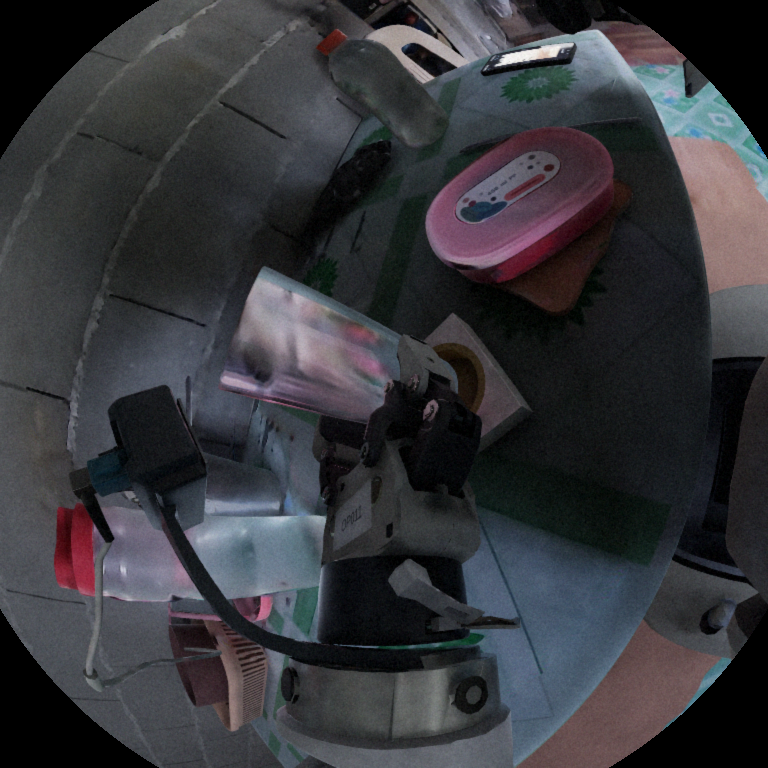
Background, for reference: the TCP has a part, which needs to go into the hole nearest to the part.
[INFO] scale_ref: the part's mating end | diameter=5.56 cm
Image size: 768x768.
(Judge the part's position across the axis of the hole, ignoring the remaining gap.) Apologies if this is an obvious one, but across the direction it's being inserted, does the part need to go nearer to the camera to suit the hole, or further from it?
further
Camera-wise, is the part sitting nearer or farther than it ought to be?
nearer
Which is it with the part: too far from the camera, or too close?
Too close to the camera, 3.8 mm.
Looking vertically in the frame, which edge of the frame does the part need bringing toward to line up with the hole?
The top edge
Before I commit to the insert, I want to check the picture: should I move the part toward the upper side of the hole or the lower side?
Move it toward the upper side in the picture.
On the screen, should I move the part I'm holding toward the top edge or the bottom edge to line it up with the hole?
top
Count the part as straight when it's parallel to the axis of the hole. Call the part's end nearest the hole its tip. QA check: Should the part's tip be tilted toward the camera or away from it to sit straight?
The tip should be tilted 18° away from the camera.
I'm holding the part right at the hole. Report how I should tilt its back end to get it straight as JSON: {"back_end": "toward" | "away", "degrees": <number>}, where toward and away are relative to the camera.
{"back_end": "toward", "degrees": 18}
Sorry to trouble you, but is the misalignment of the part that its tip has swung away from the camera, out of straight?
No
